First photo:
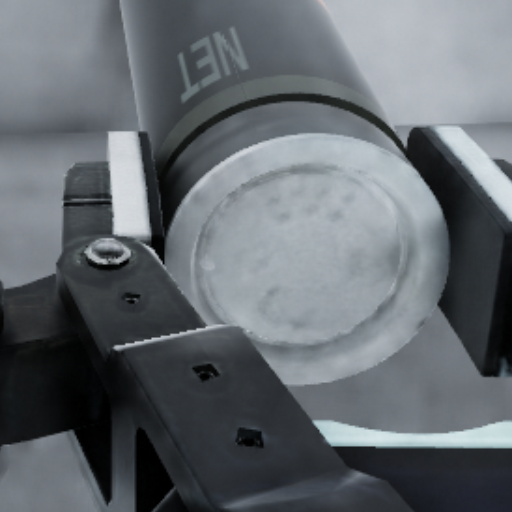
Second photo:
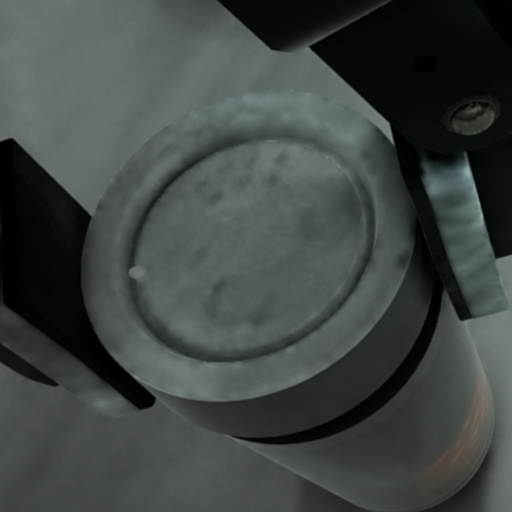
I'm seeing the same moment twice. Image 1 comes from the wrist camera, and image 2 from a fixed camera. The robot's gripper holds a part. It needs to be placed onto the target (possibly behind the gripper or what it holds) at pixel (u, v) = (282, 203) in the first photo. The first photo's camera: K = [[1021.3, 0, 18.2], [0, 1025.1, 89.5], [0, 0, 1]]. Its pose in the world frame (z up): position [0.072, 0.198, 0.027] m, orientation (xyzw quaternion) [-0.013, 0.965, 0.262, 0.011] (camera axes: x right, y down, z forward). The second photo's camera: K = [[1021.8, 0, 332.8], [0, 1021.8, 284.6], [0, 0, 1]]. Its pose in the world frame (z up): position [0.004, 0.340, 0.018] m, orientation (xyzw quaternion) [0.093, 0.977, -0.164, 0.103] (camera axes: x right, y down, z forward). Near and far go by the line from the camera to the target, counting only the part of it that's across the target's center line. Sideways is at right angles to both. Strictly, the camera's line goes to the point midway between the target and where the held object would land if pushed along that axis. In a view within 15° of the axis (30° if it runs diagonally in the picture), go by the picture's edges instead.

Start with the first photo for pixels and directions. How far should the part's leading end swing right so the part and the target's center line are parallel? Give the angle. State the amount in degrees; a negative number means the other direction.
3

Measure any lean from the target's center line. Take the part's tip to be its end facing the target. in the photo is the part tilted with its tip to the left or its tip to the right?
left

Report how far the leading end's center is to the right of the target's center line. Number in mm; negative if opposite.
-1

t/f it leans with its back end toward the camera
true

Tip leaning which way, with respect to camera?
Away from the camera.

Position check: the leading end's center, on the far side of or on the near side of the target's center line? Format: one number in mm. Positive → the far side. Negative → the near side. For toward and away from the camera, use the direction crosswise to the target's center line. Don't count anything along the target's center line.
0
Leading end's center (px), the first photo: (285, 224)
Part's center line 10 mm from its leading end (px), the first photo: (299, 257)
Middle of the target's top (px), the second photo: (287, 289)
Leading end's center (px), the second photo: (274, 283)
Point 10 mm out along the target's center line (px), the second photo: (264, 264)
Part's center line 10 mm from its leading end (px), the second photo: (248, 244)
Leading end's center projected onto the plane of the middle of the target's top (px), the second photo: (284, 293)
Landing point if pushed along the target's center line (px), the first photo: (279, 206)
